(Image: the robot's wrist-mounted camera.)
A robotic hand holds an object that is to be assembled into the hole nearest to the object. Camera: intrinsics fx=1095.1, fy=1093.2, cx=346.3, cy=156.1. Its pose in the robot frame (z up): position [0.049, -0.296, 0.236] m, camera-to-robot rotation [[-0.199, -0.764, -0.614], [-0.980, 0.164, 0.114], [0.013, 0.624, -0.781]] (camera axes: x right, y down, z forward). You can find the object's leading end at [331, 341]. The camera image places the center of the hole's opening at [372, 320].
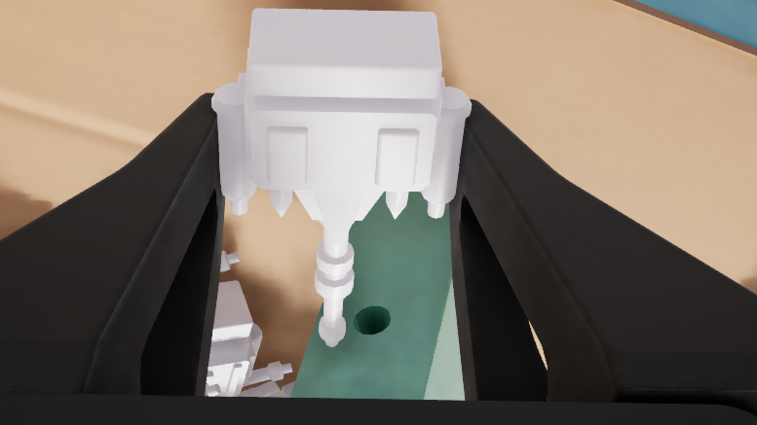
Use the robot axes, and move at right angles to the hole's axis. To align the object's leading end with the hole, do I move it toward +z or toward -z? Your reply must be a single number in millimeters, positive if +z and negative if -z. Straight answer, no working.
-6.5
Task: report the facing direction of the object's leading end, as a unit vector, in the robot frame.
[-0.97, 0.23, -0.07]
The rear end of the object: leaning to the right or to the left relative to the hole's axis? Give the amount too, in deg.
12° right
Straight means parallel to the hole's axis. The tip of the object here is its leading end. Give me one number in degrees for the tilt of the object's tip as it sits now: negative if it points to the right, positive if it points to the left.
+12°
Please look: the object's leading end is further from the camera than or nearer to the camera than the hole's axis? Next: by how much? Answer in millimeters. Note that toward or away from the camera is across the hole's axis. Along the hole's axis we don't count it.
5.1 mm nearer
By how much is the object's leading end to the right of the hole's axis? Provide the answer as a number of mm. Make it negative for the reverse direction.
-7.7
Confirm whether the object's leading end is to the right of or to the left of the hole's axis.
left
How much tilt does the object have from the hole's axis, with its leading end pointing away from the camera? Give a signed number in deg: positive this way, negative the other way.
6
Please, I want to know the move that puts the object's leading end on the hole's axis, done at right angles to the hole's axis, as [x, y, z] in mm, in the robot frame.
[0.0, -6.6, -6.5]
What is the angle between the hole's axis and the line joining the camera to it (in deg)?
44
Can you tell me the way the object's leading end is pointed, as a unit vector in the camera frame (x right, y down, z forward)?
[-0.03, 0.74, 0.67]
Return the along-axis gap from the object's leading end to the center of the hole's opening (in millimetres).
3.1
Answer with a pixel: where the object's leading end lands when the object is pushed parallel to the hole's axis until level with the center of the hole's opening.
[335, 353]
